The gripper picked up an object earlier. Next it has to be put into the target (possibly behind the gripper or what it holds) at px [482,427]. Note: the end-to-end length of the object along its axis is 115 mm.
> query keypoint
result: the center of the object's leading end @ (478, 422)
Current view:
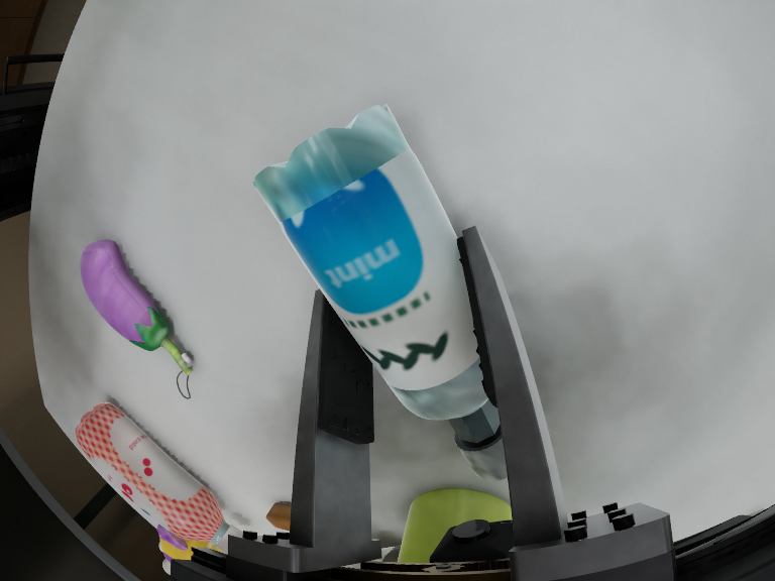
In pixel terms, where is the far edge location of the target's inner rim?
(474, 414)
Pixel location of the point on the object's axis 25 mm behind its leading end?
(455, 382)
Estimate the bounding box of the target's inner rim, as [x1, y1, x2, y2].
[458, 409, 506, 448]
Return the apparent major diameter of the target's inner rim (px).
52 px
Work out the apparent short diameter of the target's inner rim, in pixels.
33 px
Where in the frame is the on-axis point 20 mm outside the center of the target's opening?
(462, 393)
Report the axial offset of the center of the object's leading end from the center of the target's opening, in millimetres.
4.6 mm
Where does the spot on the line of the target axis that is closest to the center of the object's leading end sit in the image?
(477, 420)
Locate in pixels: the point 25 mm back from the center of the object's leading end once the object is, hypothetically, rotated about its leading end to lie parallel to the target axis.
(452, 377)
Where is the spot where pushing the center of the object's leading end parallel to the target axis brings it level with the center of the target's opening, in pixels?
(482, 430)
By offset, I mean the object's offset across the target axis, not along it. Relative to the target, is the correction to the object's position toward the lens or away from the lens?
Away from the lens
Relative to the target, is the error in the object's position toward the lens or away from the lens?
Toward the lens
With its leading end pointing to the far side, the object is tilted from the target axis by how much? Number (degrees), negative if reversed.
8.4
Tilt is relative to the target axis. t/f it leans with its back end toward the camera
true
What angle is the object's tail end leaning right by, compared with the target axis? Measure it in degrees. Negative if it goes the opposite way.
0.4
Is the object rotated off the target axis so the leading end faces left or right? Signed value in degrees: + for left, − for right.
0.4
